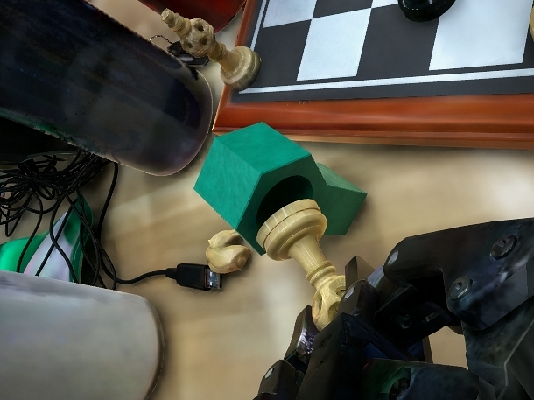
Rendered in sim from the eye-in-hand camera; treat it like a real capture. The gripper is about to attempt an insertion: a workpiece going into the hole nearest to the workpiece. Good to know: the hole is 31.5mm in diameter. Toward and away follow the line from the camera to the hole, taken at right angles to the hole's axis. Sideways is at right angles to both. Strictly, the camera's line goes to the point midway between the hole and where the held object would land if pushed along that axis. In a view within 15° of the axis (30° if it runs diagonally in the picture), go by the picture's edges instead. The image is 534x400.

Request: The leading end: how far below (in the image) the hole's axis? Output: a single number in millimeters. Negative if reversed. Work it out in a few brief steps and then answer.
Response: Leading end at [287, 223], hole at [285, 206]
Gap along the axis ≈ 5.1 mm
Pushed straight in, it lands at [280, 217]
Its miss has a component of 11.1 px down in the image
Scale that way ≈ 2.25 px/mm
Offset = 11.1 / 2.25 = 4.9 mm
So: 4.9
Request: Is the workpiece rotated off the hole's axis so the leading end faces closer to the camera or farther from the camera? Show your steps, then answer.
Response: If it were straight, the workpiece would be seen about 54° from end-on
It's seen about 65° from end-on
Its tail end leans 65 - 54 = 11° farther from the camera, so its leading end points closer to the camera
So: closer
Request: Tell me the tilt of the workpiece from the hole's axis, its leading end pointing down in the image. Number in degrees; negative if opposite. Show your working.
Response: Leading end at [287, 223]
30 mm back along its center line: [325, 278]
If it were straight, that would be at [334, 263]
The difference has a component of 18.0 px down in the image
At about 2.5 px/mm, that's 18.0 / 2.5 = 7.2 mm
Its tail end leans asin(7.2 / 30) = 14° that way, so its leading end points up in the image
So: -14
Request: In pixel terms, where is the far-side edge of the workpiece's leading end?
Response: [299, 231]
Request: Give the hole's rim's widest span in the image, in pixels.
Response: 71
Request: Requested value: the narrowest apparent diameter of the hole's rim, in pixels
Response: 43
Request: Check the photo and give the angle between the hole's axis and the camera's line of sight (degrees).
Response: 53
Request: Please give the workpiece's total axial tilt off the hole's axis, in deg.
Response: 17
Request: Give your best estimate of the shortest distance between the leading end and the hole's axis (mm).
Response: 5.3
